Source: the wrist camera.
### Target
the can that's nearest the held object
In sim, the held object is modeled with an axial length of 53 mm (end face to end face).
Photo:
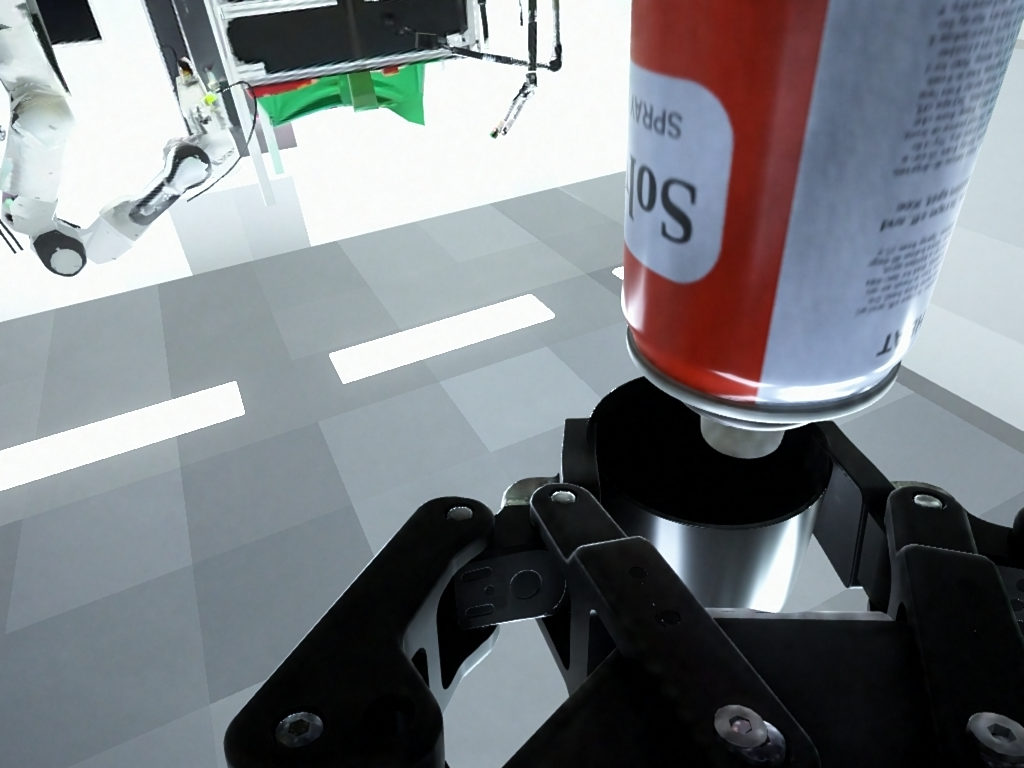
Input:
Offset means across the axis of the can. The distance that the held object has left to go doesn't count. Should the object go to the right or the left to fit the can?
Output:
It should go to the right.
